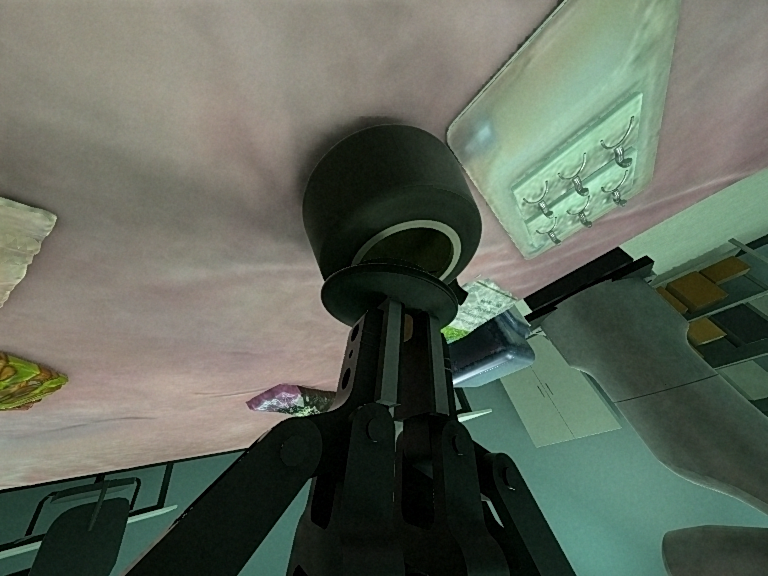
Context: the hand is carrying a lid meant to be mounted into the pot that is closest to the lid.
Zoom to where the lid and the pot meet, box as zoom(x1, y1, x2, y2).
zoom(220, 170, 450, 400)
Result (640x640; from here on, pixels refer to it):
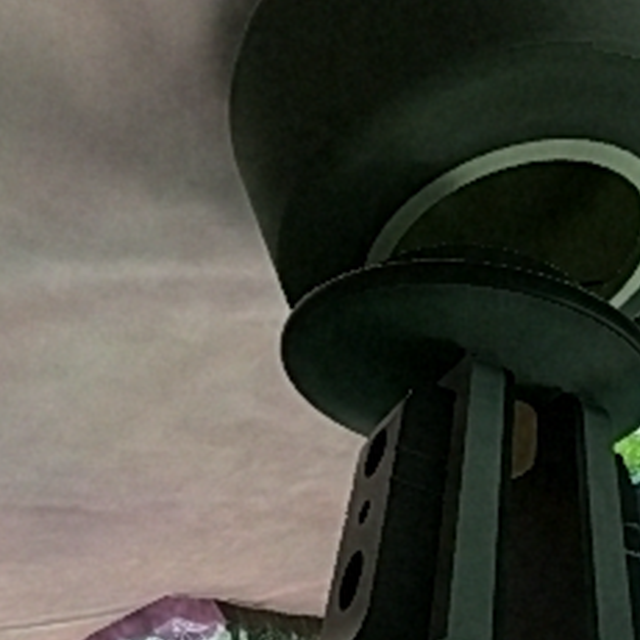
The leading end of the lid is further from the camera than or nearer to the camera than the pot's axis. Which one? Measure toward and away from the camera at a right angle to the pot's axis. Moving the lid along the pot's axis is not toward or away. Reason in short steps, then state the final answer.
Leading end at (474, 324), pot at (518, 273)
Gap along the axis ≈ 9.9 mm
Pushed straight in, it lands at (460, 281)
Its miss has a component of 12.4 px nearer to the camera
Scale that way ≈ 3.44 px/mm
Offset = 12.4 / 3.44 = 3.6 mm
Final answer: nearer
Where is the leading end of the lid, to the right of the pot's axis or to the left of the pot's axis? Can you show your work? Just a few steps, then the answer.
Leading end at (474, 324), pot at (518, 273)
Gap along the axis ≈ 9.9 mm
Pushed straight in, it lands at (460, 281)
Its miss has a component of 57.2 px to the left
Scale that way ≈ 5.51 px/mm
Offset = 57.2 / 5.51 = 10.4 mm
Final answer: left
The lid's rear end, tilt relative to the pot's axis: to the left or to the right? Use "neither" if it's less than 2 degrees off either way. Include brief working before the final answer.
Leading end at (474, 324)
10 mm back along its center line: (468, 375)
If it were straight, that would be at (490, 372)
The difference has a component of 21.5 px to the left
At about 6.14 px/mm, that's 21.5 / 6.14 = 3.5 mm
Its rear end leans asin(3.5 / 10) = 20° that way, so its leading end points to the right
Final answer: left
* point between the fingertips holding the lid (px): (500, 448)
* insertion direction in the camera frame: [-0.24, -0.78, 0.58]
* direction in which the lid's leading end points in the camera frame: [0.12, -0.83, 0.55]
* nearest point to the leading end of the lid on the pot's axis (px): (535, 314)
